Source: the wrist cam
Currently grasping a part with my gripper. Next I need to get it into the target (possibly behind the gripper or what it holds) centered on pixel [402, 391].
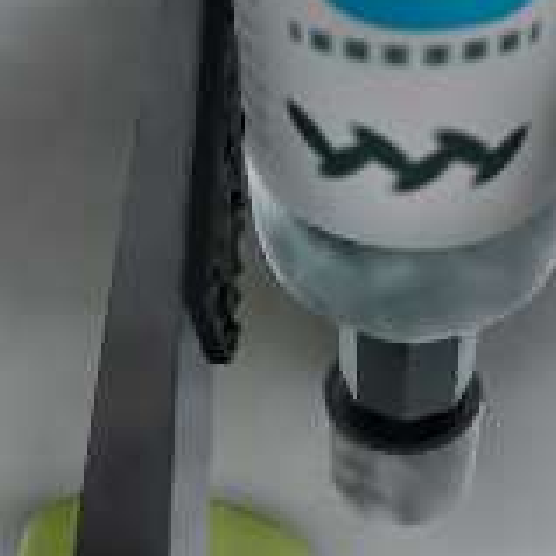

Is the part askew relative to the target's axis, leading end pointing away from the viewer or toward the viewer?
Toward
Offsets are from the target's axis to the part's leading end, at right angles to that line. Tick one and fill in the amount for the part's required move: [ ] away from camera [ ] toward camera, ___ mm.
Away from camera, 1.9 mm
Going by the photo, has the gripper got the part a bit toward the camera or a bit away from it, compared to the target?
A bit toward the camera, 1.9 mm.
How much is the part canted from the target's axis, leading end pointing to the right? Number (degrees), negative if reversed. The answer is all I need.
0.5
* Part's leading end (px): (406, 371)
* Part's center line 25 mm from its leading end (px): (409, 251)
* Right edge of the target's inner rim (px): (471, 392)
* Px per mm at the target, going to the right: 6.5
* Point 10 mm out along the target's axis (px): (404, 350)
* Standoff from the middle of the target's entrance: 7.4 mm
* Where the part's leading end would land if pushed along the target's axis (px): (405, 400)
